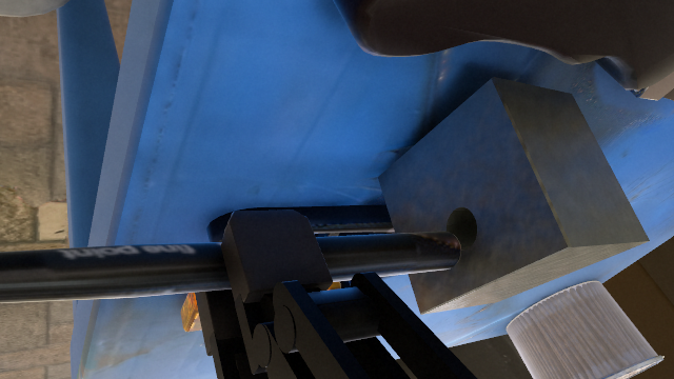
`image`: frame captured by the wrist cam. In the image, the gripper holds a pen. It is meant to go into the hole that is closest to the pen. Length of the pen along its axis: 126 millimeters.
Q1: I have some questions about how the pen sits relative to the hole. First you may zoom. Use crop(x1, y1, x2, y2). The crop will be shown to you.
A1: crop(320, 160, 500, 340)
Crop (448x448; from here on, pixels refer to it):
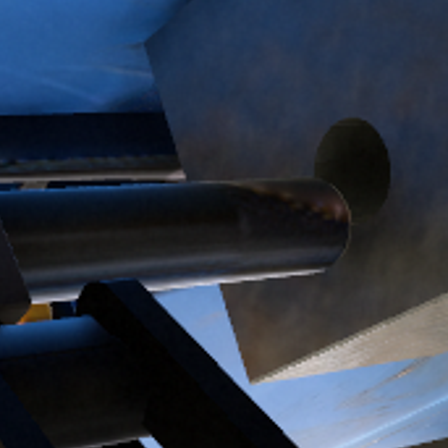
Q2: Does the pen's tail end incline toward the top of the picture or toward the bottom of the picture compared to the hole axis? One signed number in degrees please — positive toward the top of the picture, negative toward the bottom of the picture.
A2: 1
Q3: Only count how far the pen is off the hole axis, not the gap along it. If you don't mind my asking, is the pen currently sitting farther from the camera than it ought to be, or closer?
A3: farther
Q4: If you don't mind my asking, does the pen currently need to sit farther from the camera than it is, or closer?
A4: closer
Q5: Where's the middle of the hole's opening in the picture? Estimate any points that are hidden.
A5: (350, 170)
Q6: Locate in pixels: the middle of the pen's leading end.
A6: (323, 224)
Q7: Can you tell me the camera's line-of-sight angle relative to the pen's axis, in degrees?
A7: 44 degrees
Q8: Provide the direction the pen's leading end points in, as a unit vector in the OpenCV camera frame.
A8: [0.84, 0.03, 0.55]
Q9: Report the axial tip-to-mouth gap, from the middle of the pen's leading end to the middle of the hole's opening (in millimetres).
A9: 2 mm
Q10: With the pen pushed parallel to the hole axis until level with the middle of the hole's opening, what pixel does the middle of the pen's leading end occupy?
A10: (337, 223)
